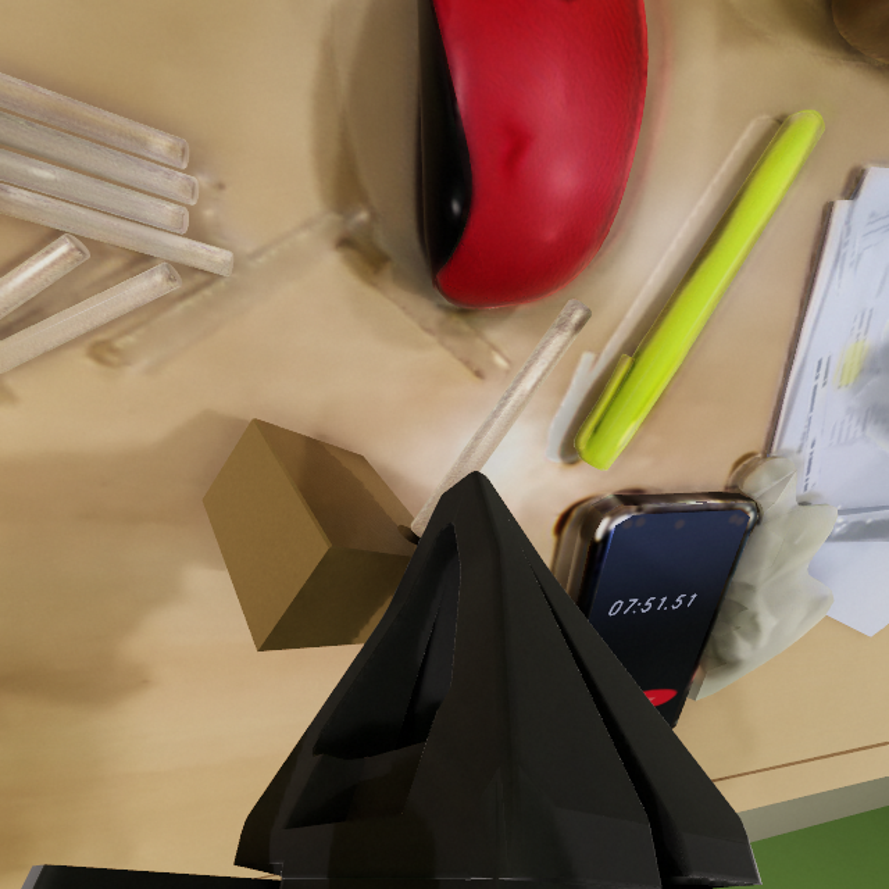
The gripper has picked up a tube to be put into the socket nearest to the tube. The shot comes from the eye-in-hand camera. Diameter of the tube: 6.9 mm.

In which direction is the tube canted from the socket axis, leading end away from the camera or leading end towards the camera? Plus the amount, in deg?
towards, 1°

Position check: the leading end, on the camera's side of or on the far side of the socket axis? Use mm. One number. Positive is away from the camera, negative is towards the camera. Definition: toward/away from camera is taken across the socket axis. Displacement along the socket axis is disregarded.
-2.0

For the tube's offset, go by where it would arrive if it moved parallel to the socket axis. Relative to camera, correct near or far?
Far
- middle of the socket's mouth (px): (410, 535)
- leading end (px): (419, 532)
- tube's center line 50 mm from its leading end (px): (529, 379)
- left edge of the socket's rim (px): (398, 525)
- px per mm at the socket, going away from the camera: 1.3
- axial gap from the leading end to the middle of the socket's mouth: 2.8 mm
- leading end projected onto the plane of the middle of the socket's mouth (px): (413, 541)
